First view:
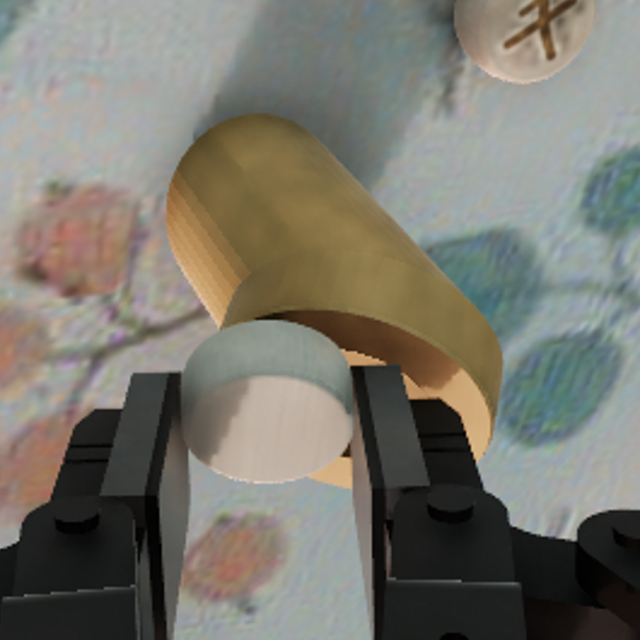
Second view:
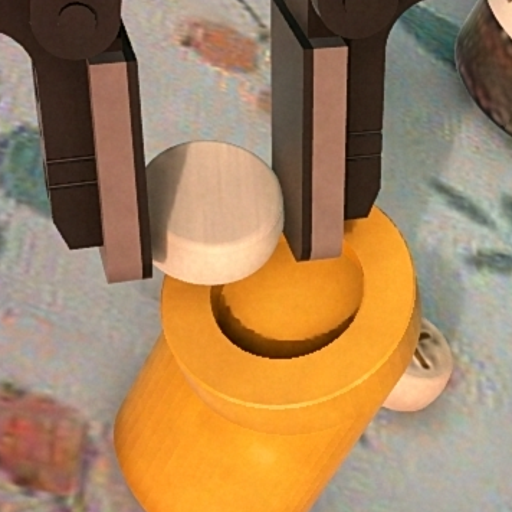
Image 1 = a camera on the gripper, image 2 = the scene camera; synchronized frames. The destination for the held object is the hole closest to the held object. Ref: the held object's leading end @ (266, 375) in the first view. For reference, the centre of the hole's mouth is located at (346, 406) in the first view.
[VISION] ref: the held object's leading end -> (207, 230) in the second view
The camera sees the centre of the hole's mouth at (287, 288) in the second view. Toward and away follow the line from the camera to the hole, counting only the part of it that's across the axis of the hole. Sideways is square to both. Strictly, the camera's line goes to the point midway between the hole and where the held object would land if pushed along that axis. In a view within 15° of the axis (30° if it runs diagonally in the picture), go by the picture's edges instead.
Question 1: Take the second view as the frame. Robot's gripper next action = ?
Tilt the held object's back end 16 deg left and 2 deg toward the camera, pivoting on its leading end. Move the held object 0.009 m right and 0.012 m toward the camera. Then push it straight in.
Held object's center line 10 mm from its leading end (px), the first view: (268, 431)
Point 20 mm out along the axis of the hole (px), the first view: (315, 522)
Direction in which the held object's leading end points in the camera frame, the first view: [-0.01, -0.62, 0.78]
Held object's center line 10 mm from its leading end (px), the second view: (210, 192)
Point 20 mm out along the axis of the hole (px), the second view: (265, 226)
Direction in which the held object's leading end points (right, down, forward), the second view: [-0.18, 0.60, 0.78]
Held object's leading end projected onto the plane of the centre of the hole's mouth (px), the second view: (214, 247)
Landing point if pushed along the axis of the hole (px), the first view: (276, 344)
